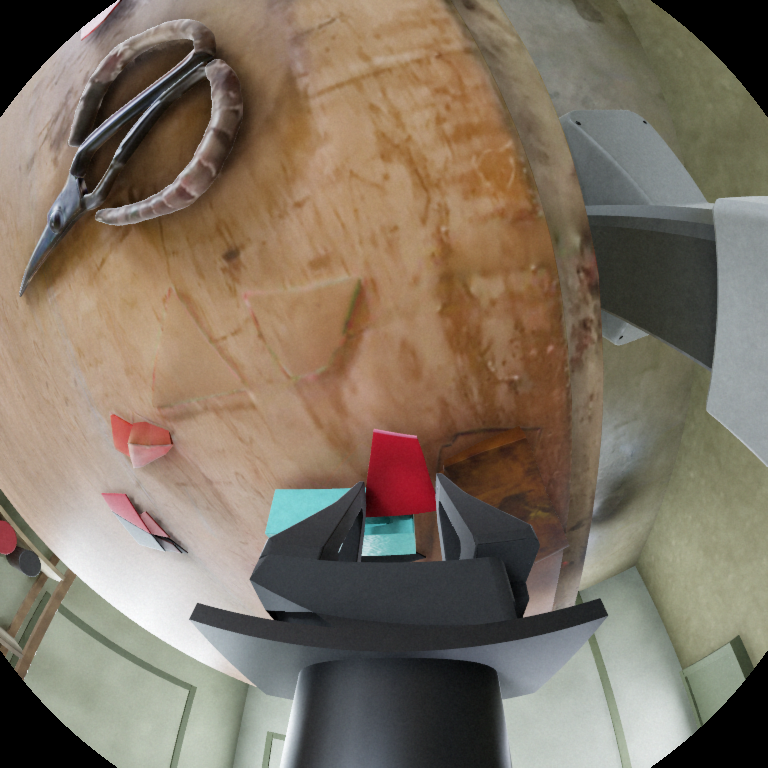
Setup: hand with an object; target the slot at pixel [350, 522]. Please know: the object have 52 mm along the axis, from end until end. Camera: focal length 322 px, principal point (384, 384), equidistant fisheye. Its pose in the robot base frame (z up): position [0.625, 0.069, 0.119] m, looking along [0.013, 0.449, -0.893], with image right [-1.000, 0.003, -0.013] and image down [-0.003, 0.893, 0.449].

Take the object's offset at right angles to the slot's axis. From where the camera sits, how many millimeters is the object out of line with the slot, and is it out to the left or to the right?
28 mm, to the right
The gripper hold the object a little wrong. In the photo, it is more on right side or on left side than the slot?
Right side
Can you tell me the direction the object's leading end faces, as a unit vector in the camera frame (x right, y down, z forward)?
[0.11, 0.95, 0.28]
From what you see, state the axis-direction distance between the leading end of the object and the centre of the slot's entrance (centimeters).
0.4
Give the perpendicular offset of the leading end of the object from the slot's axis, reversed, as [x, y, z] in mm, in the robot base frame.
[28.6, 3.5, 0.9]
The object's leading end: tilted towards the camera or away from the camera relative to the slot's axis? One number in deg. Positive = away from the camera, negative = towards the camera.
-21
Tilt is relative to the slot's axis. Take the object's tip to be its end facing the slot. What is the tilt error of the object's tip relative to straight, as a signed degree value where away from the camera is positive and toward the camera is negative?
-21°
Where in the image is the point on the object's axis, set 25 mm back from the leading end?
(397, 476)
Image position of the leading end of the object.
(401, 514)
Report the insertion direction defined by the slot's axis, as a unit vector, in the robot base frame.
[-0.11, 0.97, -0.20]
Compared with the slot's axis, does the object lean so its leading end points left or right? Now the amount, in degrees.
5° left
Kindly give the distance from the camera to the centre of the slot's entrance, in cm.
18.4 cm
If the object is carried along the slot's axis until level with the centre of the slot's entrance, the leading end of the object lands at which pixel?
(402, 518)
